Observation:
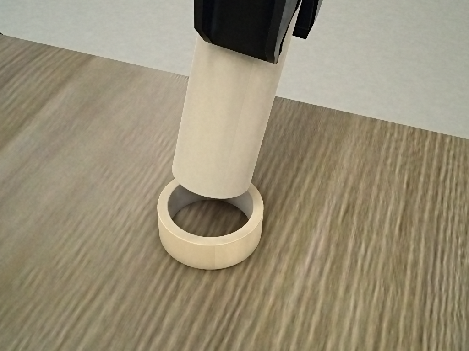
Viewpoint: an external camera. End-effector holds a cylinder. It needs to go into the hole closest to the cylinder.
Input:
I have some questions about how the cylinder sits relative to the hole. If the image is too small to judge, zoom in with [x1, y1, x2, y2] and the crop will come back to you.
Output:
[70, 40, 350, 320]
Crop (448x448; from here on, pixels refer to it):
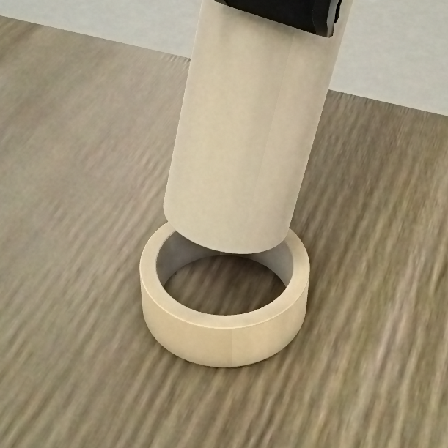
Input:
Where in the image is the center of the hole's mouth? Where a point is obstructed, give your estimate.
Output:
(225,262)
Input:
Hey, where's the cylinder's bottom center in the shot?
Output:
(226,216)
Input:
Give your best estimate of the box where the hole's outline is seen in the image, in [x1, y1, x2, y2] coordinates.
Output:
[156, 216, 293, 314]
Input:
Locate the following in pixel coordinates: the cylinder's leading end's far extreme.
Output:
(224,182)
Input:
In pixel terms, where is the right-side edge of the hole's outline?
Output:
(293,262)
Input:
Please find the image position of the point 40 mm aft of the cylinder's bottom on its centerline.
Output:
(263,56)
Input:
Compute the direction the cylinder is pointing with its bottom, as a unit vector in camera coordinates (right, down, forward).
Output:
[-0.22, 0.82, 0.53]
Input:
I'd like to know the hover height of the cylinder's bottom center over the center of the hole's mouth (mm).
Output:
15.2 mm
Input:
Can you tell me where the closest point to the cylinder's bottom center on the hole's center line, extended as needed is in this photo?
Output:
(225,216)
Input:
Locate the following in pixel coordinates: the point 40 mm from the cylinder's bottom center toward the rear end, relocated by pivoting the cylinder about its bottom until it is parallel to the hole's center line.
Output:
(227,68)
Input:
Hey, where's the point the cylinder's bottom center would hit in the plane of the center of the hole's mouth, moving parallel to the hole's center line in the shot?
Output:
(225,262)
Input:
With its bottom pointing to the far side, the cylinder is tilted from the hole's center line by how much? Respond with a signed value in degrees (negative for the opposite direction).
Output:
-10
